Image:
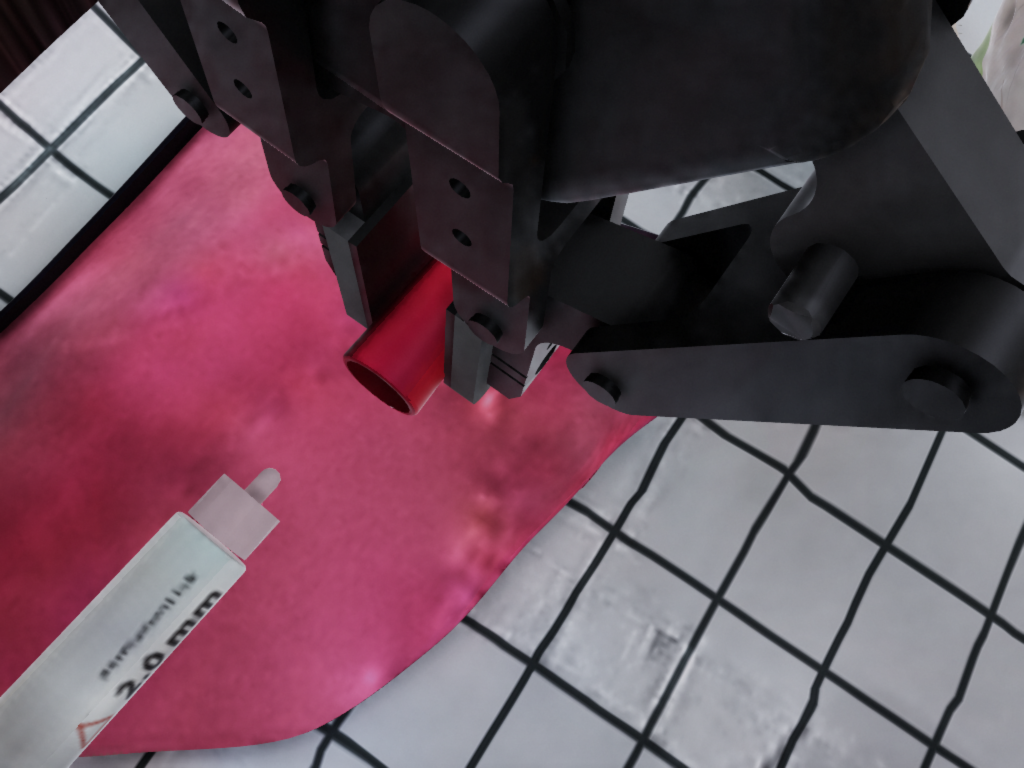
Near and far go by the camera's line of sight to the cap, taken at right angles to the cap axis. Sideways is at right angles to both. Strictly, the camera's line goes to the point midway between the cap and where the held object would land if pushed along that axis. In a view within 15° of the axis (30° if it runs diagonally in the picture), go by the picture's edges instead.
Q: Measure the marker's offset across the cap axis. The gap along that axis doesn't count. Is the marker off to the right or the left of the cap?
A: It's off to the left.
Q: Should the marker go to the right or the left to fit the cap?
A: It should go to the right.
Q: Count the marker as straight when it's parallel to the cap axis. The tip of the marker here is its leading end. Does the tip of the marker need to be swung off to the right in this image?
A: No.
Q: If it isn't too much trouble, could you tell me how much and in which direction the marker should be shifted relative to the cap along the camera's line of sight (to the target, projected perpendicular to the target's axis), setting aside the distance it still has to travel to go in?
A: 6 mm toward the camera
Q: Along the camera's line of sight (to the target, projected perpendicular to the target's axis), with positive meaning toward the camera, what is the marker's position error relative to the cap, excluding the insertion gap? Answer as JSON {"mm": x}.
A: {"mm": -6}
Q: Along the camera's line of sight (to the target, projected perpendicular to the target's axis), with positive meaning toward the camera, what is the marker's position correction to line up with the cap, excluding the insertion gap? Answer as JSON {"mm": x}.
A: {"mm": 6}
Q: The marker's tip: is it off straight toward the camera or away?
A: Toward, by 2°.
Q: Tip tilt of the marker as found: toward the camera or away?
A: As found, the tip is tilted 2° toward the camera.
